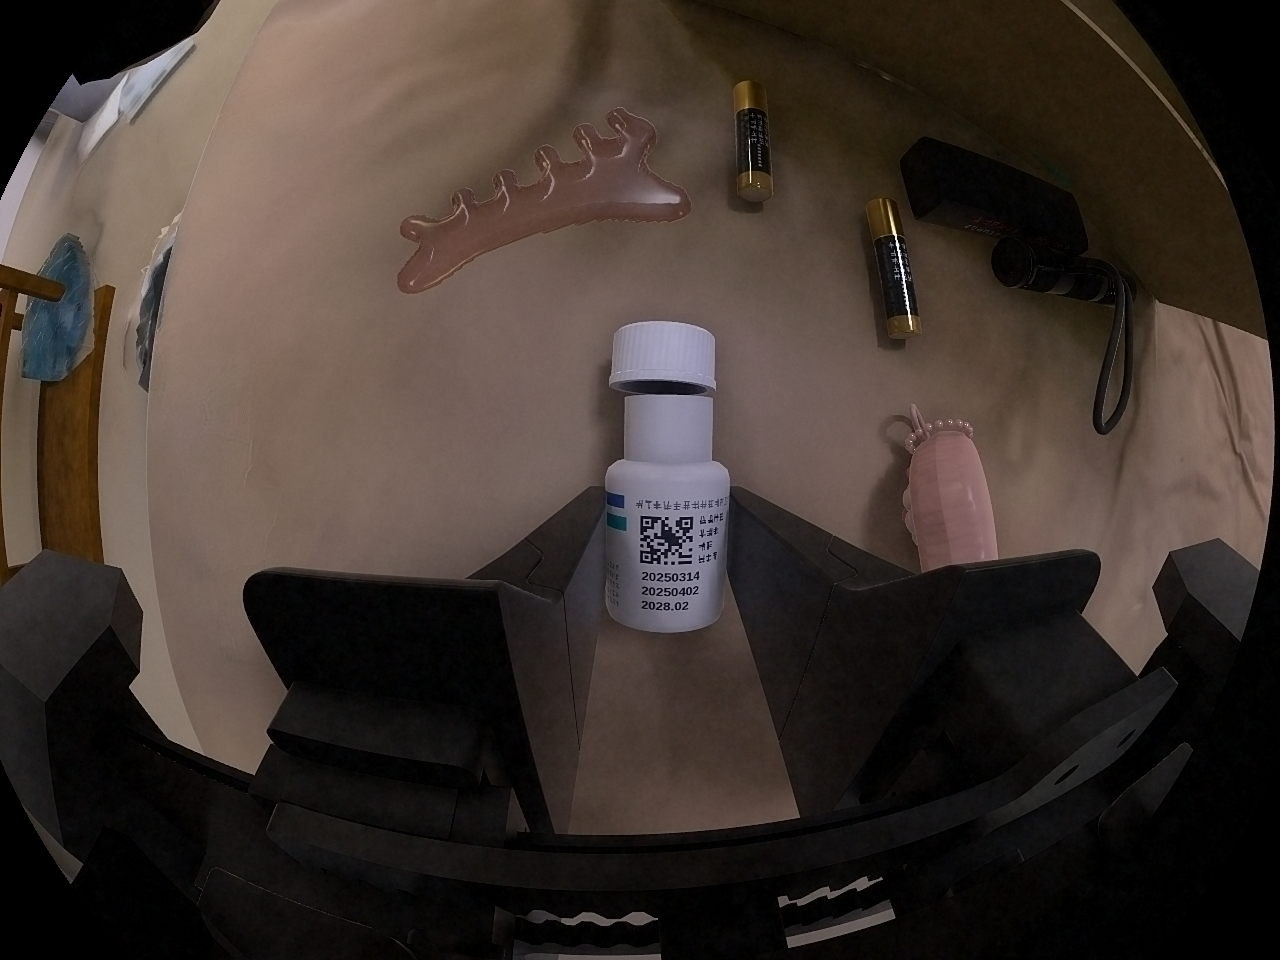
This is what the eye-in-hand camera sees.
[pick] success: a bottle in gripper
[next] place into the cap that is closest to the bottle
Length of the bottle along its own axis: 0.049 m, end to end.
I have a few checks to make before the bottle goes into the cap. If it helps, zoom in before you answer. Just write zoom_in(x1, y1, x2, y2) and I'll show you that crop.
zoom_in(540, 300, 940, 700)
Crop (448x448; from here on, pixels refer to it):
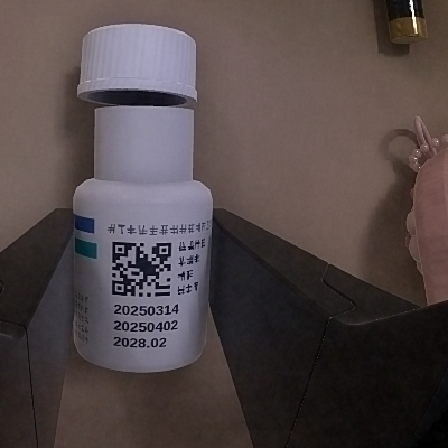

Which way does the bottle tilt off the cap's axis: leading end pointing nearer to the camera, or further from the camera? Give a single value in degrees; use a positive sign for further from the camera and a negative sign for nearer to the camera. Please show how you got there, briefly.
If it were straight, the bottle would be seen about 82° from end-on
It's seen about 86° from end-on
Its tail end leans 86 - 82 = 4° further from the camera, so its leading end points nearer to the camera
So: -4

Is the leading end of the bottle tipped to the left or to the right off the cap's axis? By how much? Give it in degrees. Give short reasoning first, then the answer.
Leading end at [144, 109]
30 mm back along its center line: [141, 263]
If it were straight, that would be at [136, 264]
The difference has a component of 5.0 px to the right
At about 5.12 px/mm, that's 5.0 / 5.12 = 1.0 mm
Its tail end leans asin(1.0 / 30) = 2° that way, so its leading end points to the left
So: Left, 2°

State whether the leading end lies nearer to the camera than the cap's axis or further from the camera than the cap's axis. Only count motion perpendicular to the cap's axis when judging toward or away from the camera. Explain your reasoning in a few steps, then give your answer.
Leading end at [144, 109], cap at [137, 99]
Gap along the axis ≈ 3.2 mm
Pushed straight in, it lands at [145, 93]
Its miss has a component of 6.1 px nearer to the camera
Scale that way ≈ 0.79 px/mm
Offset = 6.1 / 0.79 = 7.7 mm
So: Nearer
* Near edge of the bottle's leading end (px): [145, 106]
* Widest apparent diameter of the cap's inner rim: 102 px
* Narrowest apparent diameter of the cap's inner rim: 16 px
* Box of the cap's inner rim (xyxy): [85, 90, 187, 106]
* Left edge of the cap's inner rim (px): [86, 97]
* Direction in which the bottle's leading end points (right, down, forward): [0.01, -0.99, -0.10]
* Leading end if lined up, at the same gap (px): [136, 114]
